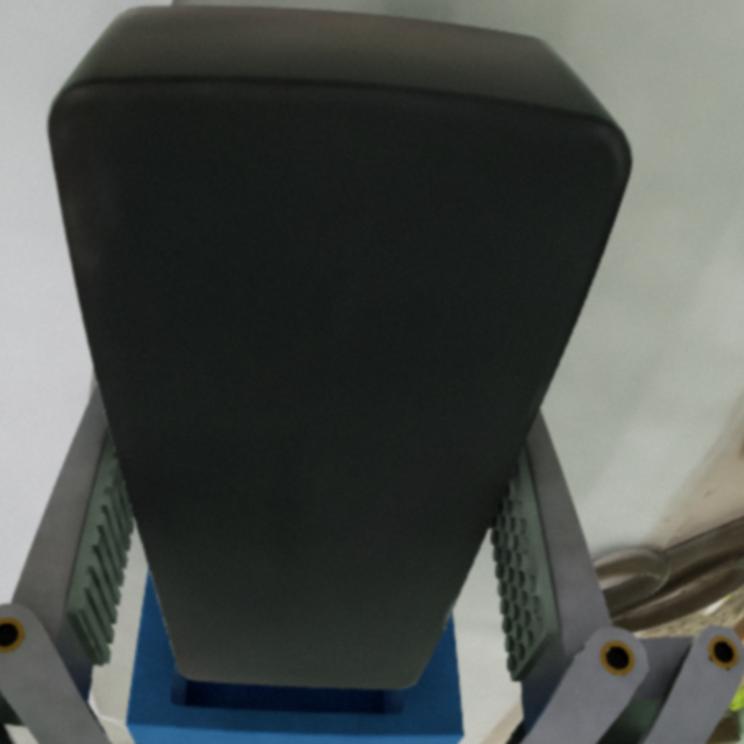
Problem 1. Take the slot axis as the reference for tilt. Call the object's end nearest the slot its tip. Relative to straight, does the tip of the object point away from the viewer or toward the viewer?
away
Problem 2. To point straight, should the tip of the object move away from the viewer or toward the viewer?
toward
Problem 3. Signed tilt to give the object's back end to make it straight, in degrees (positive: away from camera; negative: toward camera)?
+2°
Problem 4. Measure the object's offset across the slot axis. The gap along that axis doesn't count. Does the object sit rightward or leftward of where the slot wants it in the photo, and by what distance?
Rightward, 3 mm
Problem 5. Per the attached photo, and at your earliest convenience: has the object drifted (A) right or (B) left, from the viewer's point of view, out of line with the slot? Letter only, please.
A
